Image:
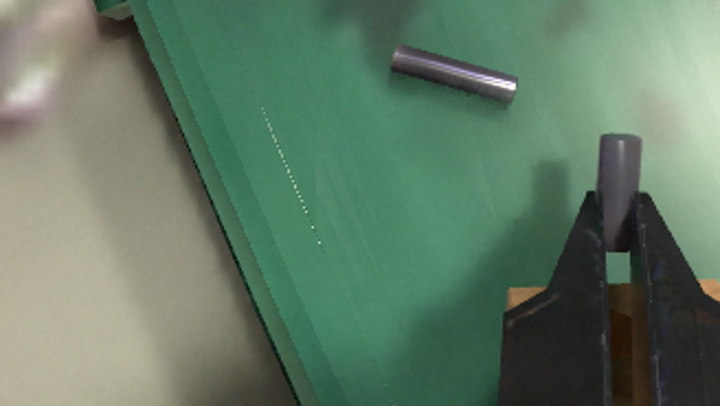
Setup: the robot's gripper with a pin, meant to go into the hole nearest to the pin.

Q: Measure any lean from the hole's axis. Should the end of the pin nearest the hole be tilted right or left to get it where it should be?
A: left
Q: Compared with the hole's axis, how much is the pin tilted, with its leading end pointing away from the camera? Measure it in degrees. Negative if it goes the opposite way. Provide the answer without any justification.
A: -18
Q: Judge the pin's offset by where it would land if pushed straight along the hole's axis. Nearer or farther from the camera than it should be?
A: farther
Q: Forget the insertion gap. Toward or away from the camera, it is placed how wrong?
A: Too far away from the camera
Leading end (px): (613, 247)
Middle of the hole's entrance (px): (603, 334)
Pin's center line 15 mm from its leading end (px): (620, 139)
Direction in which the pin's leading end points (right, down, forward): [-0.06, 0.99, 0.16]
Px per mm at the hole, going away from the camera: 4.7
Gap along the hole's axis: 8.3 mm
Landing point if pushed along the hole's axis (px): (608, 297)
